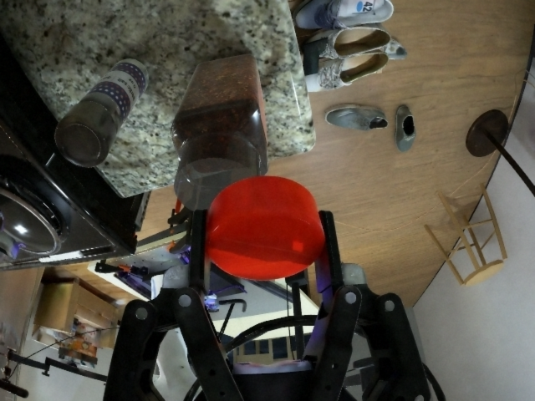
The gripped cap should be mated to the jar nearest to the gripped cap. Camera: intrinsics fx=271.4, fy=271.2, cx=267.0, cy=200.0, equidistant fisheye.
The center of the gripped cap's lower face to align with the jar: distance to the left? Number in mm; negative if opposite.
+25
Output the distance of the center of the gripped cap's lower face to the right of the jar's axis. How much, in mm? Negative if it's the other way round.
+25
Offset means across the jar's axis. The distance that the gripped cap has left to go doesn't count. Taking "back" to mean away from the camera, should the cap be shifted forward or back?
back
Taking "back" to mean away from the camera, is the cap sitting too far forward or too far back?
too far forward
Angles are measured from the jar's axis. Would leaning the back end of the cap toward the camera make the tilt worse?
Yes
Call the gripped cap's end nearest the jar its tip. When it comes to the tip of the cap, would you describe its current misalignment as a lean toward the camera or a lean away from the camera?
Away
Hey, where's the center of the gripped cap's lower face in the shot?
(263, 216)
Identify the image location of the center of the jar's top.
(217, 191)
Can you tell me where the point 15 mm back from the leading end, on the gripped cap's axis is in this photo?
(265, 239)
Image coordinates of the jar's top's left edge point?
(173, 190)
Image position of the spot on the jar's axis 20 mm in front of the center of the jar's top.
(214, 220)
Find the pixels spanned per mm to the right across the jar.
1.7
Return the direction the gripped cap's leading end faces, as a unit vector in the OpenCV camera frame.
[-0.06, -0.69, 0.72]
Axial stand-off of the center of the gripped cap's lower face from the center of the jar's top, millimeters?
20 mm
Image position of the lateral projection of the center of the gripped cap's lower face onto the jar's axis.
(214, 219)
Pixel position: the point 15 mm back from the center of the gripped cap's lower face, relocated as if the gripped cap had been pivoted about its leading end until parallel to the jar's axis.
(264, 241)
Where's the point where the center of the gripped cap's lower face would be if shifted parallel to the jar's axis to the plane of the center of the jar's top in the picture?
(261, 188)
